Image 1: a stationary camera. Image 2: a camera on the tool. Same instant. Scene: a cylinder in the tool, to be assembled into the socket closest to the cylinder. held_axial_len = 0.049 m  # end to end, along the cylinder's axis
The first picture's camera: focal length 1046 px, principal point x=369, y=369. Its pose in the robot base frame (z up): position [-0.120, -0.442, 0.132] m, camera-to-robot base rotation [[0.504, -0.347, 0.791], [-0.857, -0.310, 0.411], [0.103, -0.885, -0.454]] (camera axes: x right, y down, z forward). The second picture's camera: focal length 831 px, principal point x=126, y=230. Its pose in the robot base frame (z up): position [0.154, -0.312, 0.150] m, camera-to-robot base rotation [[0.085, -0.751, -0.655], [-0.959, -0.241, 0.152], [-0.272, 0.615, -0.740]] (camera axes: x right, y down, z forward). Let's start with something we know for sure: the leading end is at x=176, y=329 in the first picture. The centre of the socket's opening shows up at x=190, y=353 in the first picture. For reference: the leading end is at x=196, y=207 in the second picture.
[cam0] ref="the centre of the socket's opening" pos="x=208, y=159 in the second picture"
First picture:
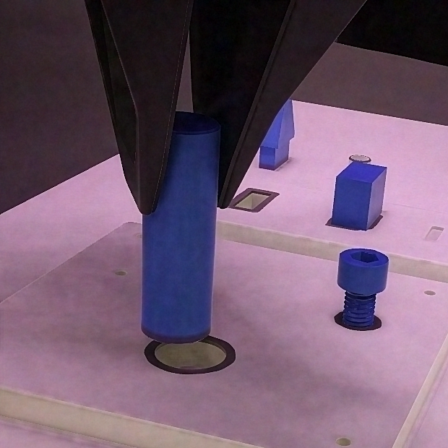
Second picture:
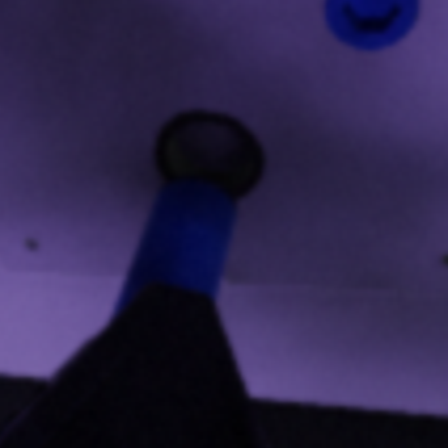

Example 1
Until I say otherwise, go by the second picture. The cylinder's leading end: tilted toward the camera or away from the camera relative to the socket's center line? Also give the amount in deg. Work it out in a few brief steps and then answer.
Leading end at x=196, y=207
20 mm back along its center line: x=174, y=275
If it were straight, that would be at x=172, y=273
The difference has a component of 0.8 px away from the camera
At about 4.07 px/mm, that's 0.8 / 4.07 = 0.2 mm
Its back end leans asin(0.2 / 20) = 1° that way, so its leading end points toward the camera
=> toward, 1 deg

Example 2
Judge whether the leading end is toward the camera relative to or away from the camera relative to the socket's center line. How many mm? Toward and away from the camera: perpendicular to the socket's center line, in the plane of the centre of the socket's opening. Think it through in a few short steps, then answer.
The second picture: leading end at x=196, y=207, socket at x=208, y=159
The first picture: leading end at x=176, y=329, socket at x=190, y=353
Let g be the gap along the axis, d the offset away from the second picture's camera, and s the offset to the right in the second picture
s ≈ 0.9 mm
In the second picture it looks 9.5 mm out along the axis: 0.58 g + 0.81 d = 9.5
In the first picture it looks 5.4 mm out along the axis: 0.89 g - 0.31 d - 0.32 s = 5.4
Solving: g = 8.4 mm, d = 5.7 mm
=> away, 5.7 mm
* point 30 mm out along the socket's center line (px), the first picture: x=193, y=236
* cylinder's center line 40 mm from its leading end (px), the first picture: x=181, y=164
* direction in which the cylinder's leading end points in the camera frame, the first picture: [-0.12, 0.87, 0.47]
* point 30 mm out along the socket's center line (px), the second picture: x=173, y=255
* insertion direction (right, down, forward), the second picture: [0.27, -0.61, 0.74]
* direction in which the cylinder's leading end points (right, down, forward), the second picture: [0.25, -0.63, 0.74]
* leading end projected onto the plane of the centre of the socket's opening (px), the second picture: x=205, y=182
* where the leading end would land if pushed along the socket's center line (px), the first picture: x=175, y=361

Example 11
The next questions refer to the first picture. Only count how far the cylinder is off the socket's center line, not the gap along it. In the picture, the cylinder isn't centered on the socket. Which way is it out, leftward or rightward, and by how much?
Leftward, 3.5 mm

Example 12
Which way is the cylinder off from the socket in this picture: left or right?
left

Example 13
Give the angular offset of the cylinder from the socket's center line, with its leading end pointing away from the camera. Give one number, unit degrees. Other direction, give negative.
+1

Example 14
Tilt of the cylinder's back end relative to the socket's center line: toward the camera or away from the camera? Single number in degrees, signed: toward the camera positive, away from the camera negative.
+1
